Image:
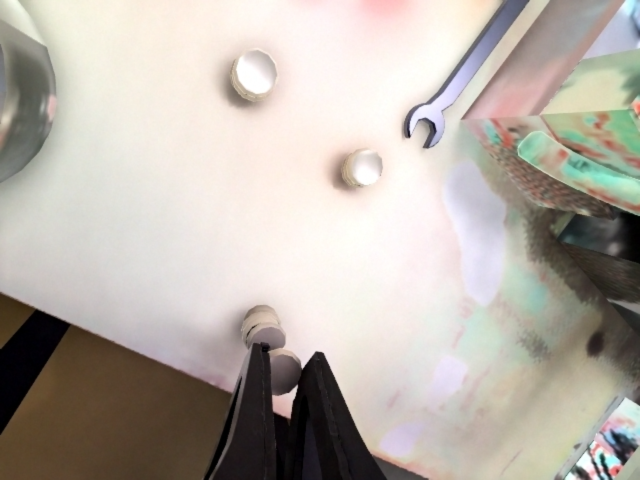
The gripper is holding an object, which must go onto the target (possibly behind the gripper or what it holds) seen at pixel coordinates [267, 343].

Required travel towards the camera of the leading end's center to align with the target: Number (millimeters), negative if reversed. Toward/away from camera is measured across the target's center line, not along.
-0.1
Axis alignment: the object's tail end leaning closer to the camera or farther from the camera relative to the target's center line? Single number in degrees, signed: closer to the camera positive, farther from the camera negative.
13
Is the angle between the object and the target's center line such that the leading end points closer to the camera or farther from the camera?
Farther
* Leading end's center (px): [278, 369]
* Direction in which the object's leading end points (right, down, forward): [-0.29, -0.05, 0.96]
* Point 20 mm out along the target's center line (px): [278, 372]
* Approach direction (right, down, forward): [-0.33, -0.26, 0.91]
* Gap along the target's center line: 18.4 mm
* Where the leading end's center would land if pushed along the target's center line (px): [268, 343]
